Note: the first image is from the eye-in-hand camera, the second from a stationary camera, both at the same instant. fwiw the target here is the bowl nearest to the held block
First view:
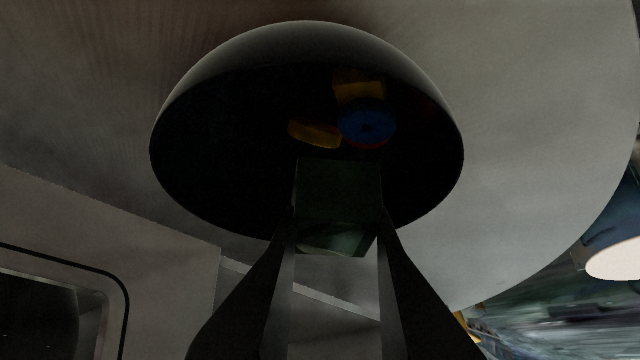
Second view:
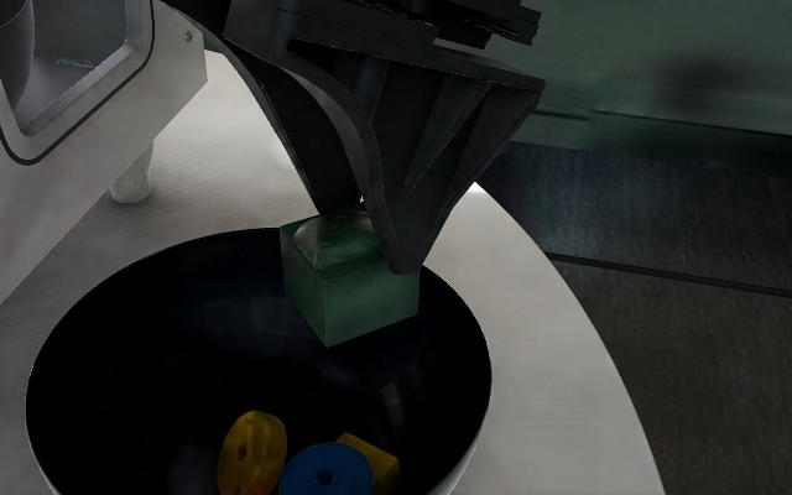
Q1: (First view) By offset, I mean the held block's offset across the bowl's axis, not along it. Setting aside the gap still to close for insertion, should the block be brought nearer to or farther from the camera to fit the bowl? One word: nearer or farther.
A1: farther
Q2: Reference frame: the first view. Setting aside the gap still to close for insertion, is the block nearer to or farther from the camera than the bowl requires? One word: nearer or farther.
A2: nearer
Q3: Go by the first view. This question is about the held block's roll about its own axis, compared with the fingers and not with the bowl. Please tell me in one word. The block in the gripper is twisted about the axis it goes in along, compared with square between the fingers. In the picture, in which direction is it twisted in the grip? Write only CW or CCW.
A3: CW
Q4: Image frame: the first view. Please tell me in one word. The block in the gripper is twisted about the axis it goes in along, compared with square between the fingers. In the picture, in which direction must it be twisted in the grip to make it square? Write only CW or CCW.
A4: CCW
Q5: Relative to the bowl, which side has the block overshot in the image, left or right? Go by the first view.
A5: Right
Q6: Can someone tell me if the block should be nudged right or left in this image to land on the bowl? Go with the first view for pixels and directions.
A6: It should be nudged left.
